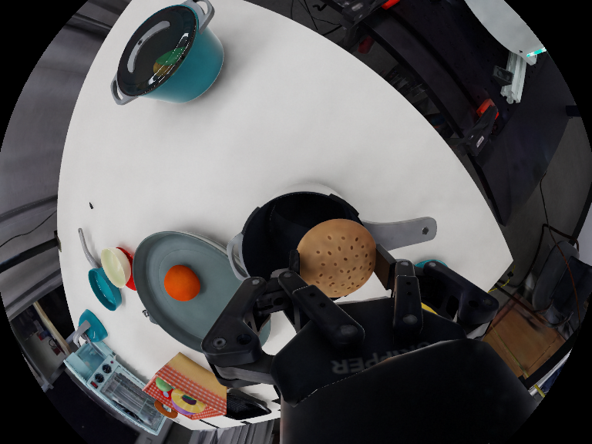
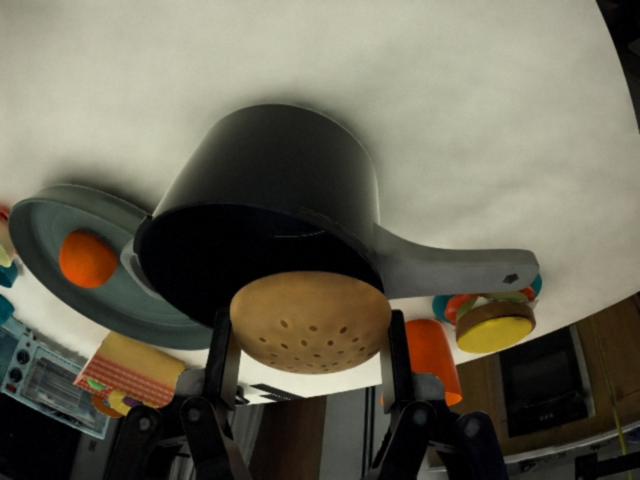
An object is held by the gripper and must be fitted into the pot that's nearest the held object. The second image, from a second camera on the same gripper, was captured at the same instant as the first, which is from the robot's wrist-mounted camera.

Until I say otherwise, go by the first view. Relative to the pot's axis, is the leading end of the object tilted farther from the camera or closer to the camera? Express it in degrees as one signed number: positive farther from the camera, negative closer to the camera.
0
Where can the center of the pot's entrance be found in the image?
[304, 256]
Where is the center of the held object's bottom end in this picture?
[335, 258]
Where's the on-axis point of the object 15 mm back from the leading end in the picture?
[338, 267]
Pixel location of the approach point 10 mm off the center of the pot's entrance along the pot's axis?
[304, 262]
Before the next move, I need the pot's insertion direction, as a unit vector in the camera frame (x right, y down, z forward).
[0.09, -0.31, 0.95]
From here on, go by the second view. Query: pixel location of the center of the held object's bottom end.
[310, 316]
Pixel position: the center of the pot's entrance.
[255, 294]
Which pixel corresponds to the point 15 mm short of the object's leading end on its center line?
[308, 349]
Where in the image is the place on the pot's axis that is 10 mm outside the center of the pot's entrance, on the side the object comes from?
[250, 313]
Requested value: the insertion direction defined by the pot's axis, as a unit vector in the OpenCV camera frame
[0.10, -0.76, 0.65]
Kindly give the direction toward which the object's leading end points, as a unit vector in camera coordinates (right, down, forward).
[0.03, -0.76, 0.65]
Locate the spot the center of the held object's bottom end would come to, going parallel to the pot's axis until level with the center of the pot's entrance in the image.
[313, 296]
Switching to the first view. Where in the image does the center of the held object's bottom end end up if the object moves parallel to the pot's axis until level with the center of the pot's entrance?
[335, 252]
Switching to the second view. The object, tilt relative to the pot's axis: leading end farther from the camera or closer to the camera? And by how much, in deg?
1° farther
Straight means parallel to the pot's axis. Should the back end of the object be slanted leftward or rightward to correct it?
It should be slanted leftward.
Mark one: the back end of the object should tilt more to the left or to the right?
left
